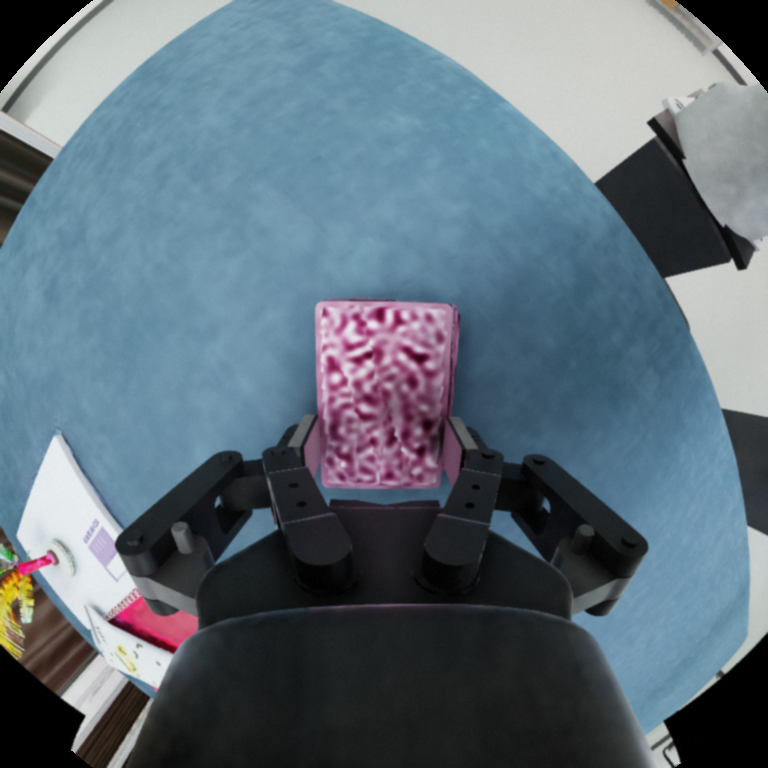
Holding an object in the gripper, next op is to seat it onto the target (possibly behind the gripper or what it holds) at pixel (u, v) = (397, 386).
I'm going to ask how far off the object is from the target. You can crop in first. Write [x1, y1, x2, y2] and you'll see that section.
[160, 200, 530, 570]
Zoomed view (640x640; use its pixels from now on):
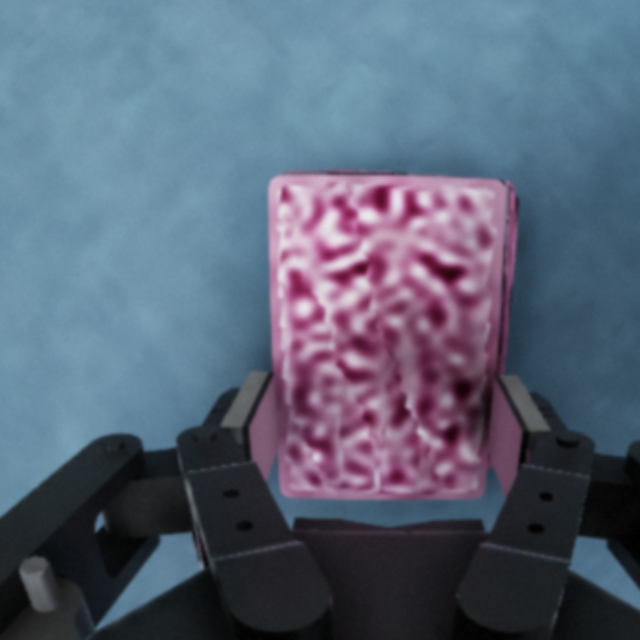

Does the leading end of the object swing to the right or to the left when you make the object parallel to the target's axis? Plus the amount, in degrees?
Right, 1 deg

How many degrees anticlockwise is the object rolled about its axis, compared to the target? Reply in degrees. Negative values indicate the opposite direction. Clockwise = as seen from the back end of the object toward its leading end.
1

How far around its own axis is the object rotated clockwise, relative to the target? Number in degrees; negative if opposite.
-1

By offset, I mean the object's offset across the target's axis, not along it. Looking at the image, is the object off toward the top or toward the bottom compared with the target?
It's off toward the bottom of the image.

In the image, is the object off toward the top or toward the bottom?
Bottom

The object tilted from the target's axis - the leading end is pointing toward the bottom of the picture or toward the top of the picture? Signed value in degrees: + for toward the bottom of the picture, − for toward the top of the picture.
-9

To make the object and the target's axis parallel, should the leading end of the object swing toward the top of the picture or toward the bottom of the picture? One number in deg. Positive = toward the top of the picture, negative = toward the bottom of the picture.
-9

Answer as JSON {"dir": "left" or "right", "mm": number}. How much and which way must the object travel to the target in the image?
{"dir": "right", "mm": 6.8}

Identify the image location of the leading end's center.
x=388, y=343

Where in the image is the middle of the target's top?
x=410, y=323

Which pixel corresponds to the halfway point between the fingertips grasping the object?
x=384, y=410

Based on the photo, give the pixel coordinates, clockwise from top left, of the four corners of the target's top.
x=320, y=167, x=516, y=181, x=494, y=470, x=306, y=461

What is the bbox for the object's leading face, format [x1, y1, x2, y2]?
[280, 169, 510, 489]

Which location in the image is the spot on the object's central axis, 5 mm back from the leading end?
x=388, y=348

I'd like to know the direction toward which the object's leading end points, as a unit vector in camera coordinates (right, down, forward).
[-0.02, -0.24, 0.97]

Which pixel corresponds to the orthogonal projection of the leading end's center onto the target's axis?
x=413, y=329

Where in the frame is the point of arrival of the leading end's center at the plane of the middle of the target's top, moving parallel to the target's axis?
x=387, y=335

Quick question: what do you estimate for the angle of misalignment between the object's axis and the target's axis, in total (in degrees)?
9 deg
